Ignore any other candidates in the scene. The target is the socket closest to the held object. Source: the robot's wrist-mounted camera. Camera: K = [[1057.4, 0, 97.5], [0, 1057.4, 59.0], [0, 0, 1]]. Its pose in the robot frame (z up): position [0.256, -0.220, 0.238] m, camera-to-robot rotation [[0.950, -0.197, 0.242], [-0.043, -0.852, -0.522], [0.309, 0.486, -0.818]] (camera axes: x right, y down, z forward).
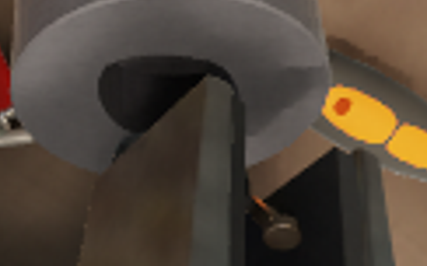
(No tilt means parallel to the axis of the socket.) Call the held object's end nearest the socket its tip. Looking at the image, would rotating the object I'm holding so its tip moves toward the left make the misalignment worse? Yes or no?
No
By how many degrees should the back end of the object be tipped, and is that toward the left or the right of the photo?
4°, toward the right.
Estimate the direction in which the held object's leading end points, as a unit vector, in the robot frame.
[0.38, 0.17, -0.91]
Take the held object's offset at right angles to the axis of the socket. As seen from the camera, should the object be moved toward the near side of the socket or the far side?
near
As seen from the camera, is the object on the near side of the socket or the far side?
far
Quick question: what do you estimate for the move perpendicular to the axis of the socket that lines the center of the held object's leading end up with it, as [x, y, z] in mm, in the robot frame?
[-1.6, 3.8, 0.9]
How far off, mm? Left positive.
-1.1 mm
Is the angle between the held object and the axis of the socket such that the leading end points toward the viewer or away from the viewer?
away
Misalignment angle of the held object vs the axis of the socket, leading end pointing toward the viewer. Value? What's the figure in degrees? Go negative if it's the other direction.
-11
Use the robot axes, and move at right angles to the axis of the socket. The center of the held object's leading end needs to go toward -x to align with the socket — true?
yes
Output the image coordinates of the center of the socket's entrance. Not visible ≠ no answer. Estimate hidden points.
x=169, y=98
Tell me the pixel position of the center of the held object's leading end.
x=181, y=178
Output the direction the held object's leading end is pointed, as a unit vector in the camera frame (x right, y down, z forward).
[0.08, -0.66, 0.75]
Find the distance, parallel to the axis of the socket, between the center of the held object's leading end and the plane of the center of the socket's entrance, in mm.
12.6 mm
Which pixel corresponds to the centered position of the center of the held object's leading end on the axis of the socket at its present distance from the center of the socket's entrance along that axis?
x=173, y=165
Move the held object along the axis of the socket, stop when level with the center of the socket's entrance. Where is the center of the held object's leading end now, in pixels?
x=177, y=112
